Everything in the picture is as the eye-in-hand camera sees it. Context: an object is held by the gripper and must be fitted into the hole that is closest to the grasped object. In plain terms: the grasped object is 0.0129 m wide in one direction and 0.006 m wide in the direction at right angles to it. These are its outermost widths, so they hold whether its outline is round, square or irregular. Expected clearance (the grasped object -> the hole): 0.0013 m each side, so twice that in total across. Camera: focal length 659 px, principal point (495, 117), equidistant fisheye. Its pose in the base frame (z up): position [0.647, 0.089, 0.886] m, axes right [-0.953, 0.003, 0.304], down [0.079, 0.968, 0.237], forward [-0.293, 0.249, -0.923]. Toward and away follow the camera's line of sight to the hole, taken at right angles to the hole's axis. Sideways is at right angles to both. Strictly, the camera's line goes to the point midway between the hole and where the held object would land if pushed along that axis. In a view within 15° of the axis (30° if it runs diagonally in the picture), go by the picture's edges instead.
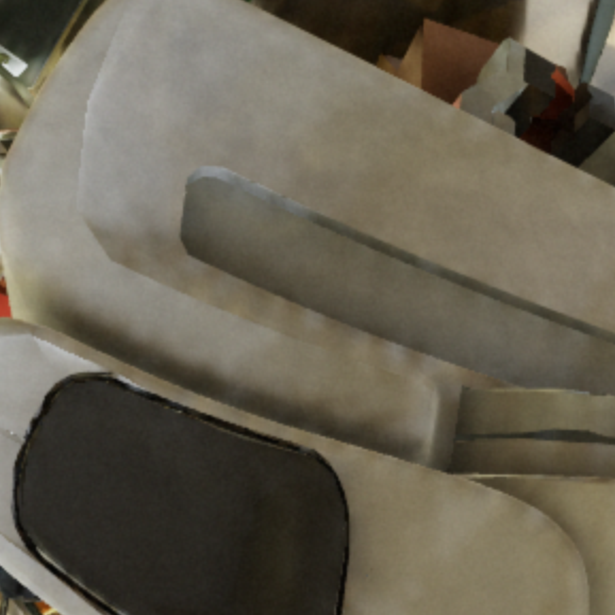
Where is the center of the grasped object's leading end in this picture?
(537, 107)
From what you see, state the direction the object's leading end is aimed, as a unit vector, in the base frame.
[0.31, 0.77, -0.56]
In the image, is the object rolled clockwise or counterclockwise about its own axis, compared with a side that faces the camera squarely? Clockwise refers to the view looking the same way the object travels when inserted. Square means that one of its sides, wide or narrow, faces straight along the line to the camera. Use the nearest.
counterclockwise
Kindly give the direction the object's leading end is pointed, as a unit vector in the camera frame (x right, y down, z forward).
[-0.46, 0.63, 0.62]
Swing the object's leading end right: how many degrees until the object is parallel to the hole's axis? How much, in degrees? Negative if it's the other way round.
2
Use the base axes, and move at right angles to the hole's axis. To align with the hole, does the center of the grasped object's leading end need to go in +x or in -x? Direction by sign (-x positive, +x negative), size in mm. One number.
3
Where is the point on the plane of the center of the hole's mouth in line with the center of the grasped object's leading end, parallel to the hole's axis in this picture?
(532, 114)
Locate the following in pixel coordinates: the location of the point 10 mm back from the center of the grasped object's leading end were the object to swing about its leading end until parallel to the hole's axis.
(554, 83)
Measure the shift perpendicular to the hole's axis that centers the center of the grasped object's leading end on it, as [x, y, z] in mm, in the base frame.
[-2.6, 3.6, 3.8]
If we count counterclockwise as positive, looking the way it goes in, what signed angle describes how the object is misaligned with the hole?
-9°
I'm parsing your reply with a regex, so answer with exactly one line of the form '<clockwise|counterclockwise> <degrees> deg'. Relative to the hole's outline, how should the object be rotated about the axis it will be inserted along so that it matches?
counterclockwise 9 deg
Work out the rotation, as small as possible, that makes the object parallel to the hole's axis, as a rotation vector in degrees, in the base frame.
[1, 0, 1]
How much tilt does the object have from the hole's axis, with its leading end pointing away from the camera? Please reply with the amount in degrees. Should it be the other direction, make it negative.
0
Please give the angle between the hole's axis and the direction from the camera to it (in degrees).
54
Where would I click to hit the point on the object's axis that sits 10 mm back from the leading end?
(555, 84)
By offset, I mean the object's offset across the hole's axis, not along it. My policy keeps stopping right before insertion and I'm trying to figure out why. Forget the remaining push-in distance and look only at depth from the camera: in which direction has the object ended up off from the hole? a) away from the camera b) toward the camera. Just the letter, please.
a
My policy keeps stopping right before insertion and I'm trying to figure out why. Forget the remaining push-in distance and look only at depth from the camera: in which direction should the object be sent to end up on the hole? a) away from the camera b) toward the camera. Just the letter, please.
b
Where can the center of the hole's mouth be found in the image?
(545, 129)
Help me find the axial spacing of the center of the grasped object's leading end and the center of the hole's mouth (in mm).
3
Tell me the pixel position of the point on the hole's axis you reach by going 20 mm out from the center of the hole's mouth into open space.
(582, 81)
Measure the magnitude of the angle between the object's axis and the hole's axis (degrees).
2
